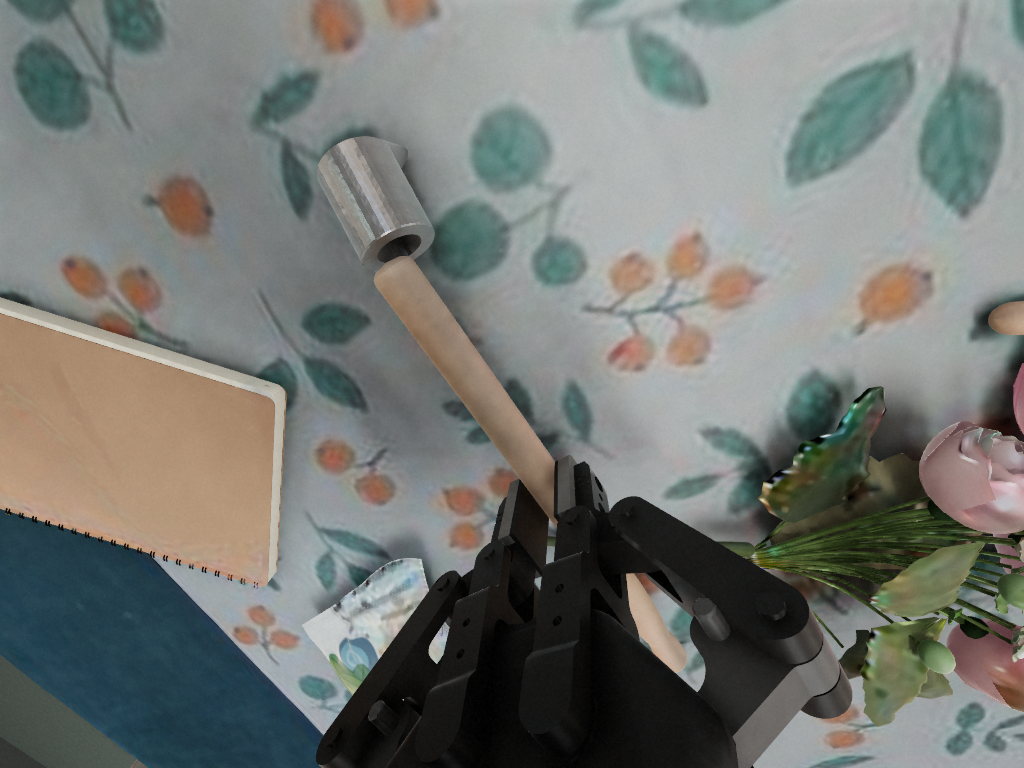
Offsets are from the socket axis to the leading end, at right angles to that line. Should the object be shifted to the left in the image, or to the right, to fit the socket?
It should be shifted to the right.

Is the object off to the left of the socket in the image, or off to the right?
It's off to the left.

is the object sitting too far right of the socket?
no

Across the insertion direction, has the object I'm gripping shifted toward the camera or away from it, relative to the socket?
It has shifted toward the camera.

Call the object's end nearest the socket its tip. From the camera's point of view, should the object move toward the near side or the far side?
Toward the far side.

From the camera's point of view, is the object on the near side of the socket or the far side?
The near side.

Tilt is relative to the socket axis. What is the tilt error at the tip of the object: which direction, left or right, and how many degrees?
Left, 8°

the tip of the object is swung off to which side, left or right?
left

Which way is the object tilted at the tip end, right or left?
Left

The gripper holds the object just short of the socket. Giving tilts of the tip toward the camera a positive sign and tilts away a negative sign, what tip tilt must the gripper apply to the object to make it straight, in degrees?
-19°

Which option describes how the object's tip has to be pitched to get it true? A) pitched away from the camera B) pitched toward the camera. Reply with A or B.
A

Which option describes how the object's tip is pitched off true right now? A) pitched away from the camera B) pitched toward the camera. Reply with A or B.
B
